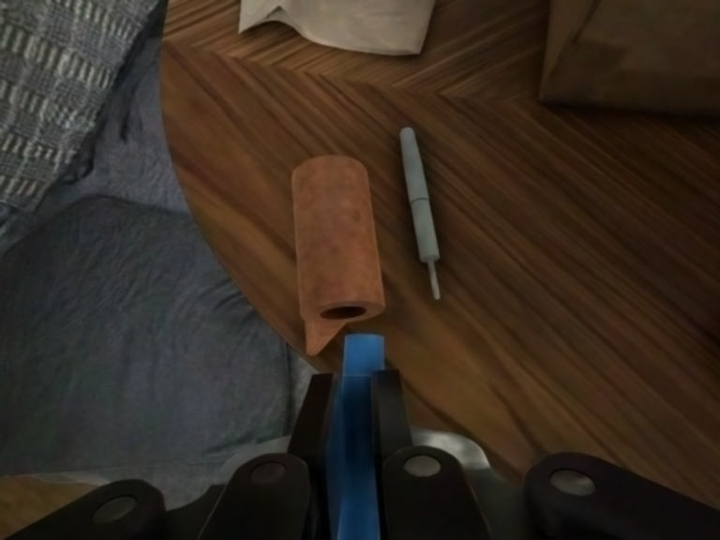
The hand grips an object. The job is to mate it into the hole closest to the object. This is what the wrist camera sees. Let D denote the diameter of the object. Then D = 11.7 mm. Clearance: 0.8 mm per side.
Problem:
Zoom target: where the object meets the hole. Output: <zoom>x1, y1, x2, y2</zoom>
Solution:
<zoom>230, 270, 490, 530</zoom>
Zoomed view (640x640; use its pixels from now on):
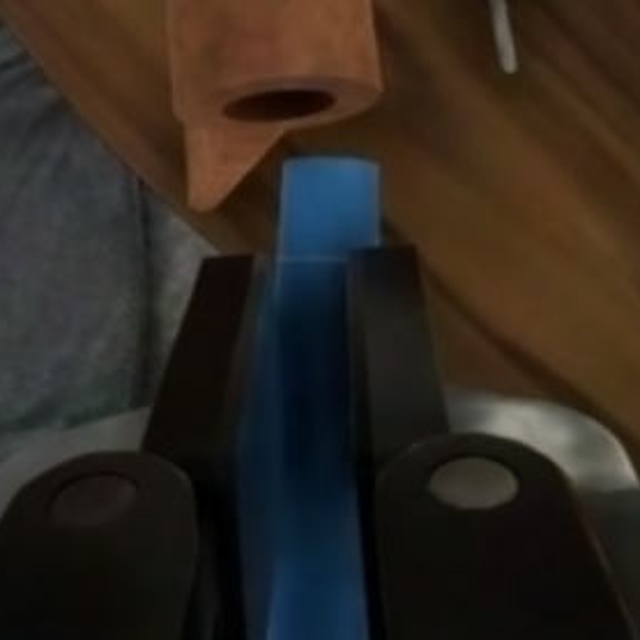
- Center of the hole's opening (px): [279, 106]
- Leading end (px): [330, 163]
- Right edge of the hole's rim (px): [337, 100]
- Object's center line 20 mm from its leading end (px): [325, 357]
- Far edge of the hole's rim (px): [281, 120]
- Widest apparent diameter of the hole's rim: 117 px
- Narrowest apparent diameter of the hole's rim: 30 px
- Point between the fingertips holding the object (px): [318, 345]
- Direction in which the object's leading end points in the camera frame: [0.03, -0.96, 0.28]
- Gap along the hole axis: 7.8 mm
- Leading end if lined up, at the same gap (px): [285, 174]
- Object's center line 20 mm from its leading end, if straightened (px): [353, 356]
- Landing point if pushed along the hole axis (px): [322, 94]
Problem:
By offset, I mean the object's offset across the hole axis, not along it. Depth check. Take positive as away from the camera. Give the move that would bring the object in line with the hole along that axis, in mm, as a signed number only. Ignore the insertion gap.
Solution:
+3.0
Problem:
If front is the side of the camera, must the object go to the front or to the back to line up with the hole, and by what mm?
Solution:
To the back, 3.0 mm.
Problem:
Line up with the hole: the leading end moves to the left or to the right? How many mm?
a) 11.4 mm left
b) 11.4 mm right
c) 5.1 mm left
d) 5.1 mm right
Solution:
c
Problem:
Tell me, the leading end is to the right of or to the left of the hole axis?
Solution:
Right
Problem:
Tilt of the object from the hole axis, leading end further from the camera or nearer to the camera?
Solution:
Nearer
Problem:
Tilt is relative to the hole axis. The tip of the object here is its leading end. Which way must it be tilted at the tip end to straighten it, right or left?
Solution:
left
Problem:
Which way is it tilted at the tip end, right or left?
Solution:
right
